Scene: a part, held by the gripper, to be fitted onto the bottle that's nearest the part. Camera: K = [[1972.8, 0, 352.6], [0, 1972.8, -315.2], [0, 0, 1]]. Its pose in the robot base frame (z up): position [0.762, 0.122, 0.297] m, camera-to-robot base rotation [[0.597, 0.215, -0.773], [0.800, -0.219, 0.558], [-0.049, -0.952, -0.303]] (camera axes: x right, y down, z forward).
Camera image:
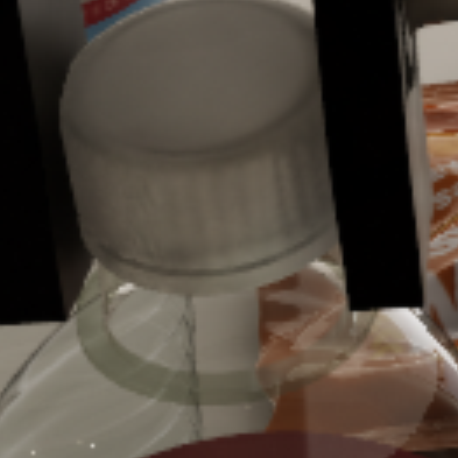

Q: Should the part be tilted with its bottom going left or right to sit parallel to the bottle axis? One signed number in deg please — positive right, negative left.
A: -4

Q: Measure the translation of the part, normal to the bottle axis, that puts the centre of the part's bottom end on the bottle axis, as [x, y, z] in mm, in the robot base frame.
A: [-0.2, -0.3, 0.0]

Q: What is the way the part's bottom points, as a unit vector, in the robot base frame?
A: [-0.08, 0.13, -0.99]

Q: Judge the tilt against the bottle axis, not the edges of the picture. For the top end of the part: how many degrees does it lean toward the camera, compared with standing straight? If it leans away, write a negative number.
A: +8°

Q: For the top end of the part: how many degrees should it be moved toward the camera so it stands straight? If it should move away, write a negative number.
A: -8°

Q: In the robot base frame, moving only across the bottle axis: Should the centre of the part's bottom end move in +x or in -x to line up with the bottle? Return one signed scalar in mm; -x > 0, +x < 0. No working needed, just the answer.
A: 0.2

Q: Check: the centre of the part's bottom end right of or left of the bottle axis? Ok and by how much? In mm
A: Right, 0.4 mm
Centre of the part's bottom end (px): [222, 191]
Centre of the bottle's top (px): [226, 295]
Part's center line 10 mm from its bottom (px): [208, 108]
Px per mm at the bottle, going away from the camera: 6.0
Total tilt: 9 degrees
